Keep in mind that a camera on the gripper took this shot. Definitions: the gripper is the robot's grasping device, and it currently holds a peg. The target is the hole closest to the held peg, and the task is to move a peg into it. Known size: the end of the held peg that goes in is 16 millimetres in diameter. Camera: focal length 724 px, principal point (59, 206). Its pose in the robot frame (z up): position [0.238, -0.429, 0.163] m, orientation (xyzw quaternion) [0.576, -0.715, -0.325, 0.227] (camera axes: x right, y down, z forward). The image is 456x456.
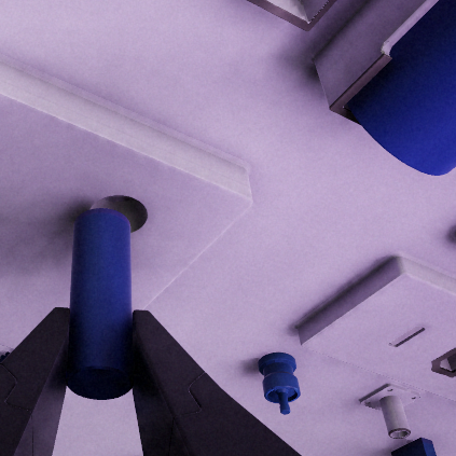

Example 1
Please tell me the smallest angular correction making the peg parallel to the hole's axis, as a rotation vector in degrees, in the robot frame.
[1, 1, 0]

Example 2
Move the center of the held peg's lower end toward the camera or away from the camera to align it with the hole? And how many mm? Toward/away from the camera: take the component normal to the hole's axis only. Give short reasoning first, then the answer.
Leading end at (102, 225), hole at (118, 216)
Gap along the axis ≈ 6.6 mm
Pushed straight in, it lands at (102, 208)
Its miss has a component of 7.4 px toward the camera
Scale that way ≈ 2.36 px/mm
Offset = 7.4 / 2.36 = 3.1 mm
Final answer: away, 3.1 mm

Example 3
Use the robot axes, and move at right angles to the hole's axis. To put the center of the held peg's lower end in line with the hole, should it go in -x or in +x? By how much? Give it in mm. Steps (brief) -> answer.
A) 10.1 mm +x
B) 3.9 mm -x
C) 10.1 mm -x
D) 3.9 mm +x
Move right ≈ 4.5 mm, along [-0.19, -0.98, 0.00]
Move away from the camera ≈ 3.1 mm, along [-0.98, 0.19, 0.00]
x: 4.5 × -0.19 + 3.1 × -0.98 = -3.9 mm
Final answer: B

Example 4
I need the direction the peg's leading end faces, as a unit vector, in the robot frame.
[0.02, -0.01, -1.00]

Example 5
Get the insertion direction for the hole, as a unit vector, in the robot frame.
[0.00, 0.00, -1.00]
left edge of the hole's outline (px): (88, 216)
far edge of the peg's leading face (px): (102, 243)
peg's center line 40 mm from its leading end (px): (99, 350)
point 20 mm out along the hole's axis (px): (118, 270)
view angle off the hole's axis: 47°
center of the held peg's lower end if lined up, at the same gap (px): (118, 233)
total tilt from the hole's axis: 1°
